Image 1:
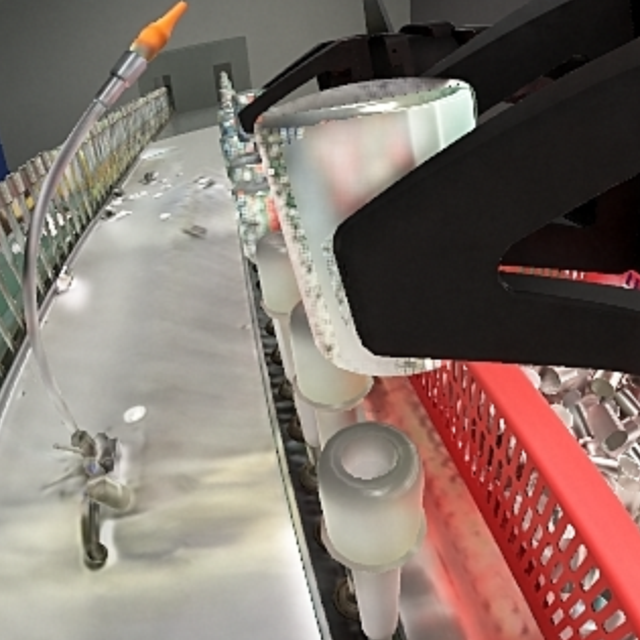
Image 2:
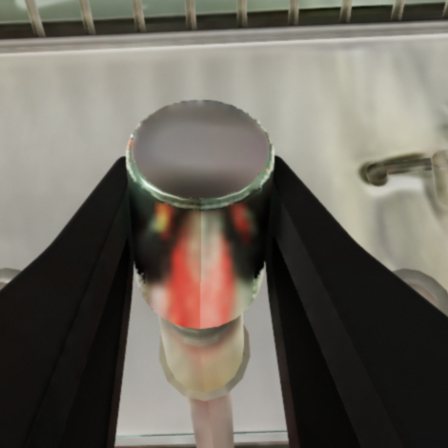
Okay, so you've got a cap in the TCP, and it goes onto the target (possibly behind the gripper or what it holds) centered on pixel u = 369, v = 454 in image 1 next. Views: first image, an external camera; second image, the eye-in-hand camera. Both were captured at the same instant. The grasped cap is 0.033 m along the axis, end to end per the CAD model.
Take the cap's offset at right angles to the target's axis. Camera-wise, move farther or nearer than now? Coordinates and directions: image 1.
Nearer

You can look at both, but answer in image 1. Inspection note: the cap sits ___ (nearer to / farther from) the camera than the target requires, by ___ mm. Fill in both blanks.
Farther from, 3.2 mm

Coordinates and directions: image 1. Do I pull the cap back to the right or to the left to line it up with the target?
left

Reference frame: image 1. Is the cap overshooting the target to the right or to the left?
right

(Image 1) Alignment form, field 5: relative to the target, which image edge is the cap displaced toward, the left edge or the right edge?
Right edge

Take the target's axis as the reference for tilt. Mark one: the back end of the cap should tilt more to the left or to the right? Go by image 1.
right
